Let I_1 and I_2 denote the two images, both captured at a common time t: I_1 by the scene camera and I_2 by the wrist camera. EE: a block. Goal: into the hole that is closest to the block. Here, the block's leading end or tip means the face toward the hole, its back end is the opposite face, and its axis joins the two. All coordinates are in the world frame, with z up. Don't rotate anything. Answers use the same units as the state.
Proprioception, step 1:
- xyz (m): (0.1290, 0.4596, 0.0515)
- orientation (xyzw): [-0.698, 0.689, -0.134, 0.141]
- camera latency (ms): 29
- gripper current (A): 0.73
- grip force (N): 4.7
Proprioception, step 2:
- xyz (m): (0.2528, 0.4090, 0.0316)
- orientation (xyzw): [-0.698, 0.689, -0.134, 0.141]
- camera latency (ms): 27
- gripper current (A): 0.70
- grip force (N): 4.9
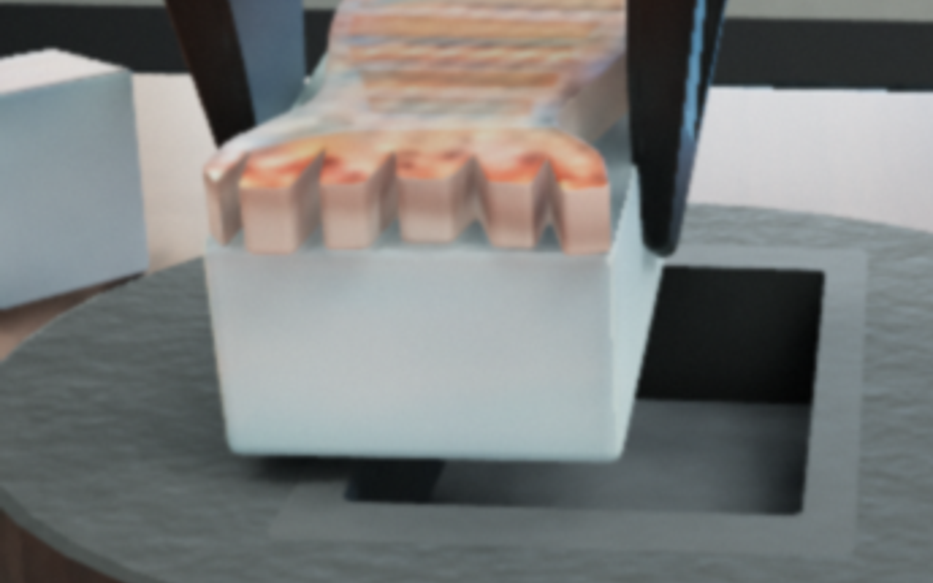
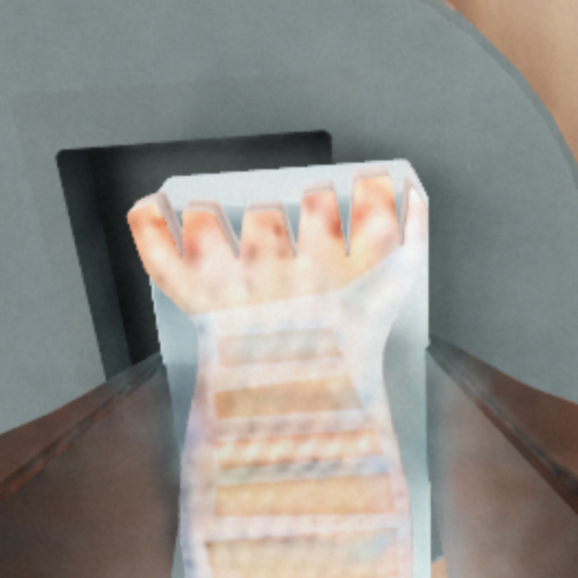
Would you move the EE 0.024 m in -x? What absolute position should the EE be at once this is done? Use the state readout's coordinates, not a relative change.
(0.2288, 0.4090, 0.0316)
